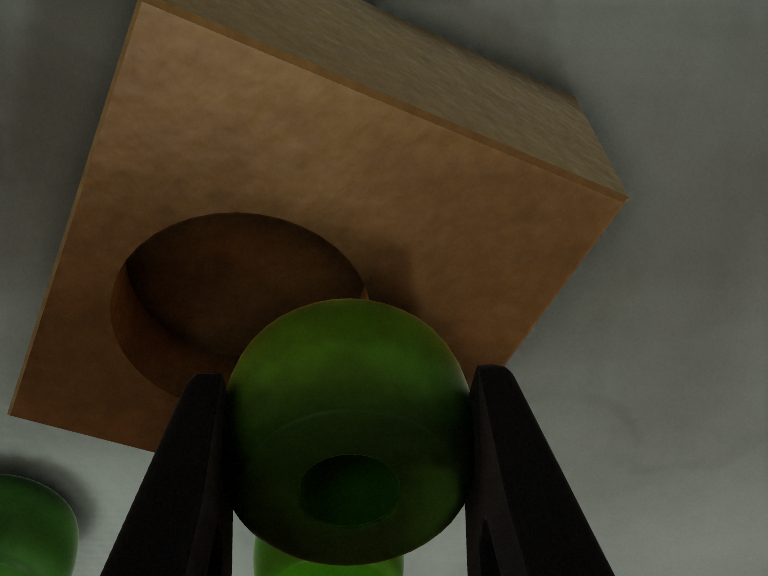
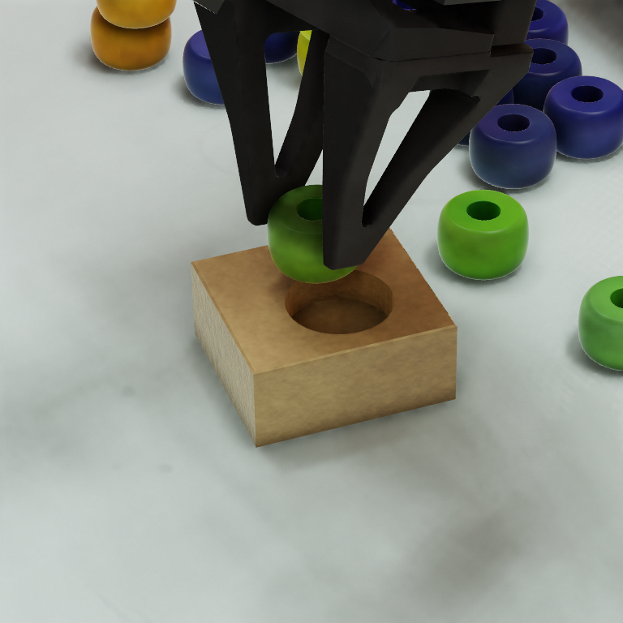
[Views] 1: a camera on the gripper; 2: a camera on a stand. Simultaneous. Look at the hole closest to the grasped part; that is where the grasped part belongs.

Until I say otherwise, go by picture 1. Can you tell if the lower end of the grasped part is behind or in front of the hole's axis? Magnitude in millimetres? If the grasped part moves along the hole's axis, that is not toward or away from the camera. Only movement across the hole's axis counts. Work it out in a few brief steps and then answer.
Picture 1: leading end at [347, 379], hole at [242, 321]
Picture 2: leading end at [318, 258], hole at [339, 300]
Let g be the gap along the axis, d the offset away from picture 1's camera, and s the offset to the right in picture 1
s ≈ 12.9 mm
In picture 1 it looks 5.9 mm out along the axis: 0.64 g + 0.76 d - 0.07 s = 5.9
In picture 2 it looks -6.0 mm across the axis (right is positive): 0.75 d - 0.66 s = -6.0
Solving: g = 6.6 mm, d = 3.4 mm
=> 3.4 mm behind
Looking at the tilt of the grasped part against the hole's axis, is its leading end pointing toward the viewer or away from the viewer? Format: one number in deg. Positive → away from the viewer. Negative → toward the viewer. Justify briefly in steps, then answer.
If it were straight, the grasped part would be seen about 43° from end-on
It's seen about 39° from end-on
Its rear end leans 43 - 39 = 4° toward the viewer, so its leading end points away from the viewer
=> +4
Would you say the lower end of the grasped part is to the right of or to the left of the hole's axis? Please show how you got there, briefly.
Leading end at [347, 379], hole at [242, 321]
Gap along the axis ≈ 6.7 mm
Pushed straight in, it lands at [345, 343]
Its miss has a component of 103.4 px to the right
Scale that way ≈ 8.0 px/mm
Offset = 103.4 / 8.0 = 12.9 mm
=> Right
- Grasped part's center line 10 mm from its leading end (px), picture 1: [348, 436]
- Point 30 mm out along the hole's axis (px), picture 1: [222, 519]
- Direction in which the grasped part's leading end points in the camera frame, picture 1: [-0.05, -0.55, 0.84]
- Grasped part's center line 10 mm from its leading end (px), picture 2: [316, 231]
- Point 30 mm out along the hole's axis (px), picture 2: [338, 215]
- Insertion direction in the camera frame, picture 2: [0.02, 0.80, 0.60]
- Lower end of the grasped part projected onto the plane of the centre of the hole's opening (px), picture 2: [318, 276]
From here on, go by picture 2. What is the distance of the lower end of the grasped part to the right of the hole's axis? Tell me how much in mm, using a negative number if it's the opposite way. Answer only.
-5.9
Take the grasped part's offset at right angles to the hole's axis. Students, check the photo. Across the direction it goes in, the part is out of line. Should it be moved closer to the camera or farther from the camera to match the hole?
Closer
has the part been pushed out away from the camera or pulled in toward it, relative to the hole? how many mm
pushed out away from the camera, 11.9 mm
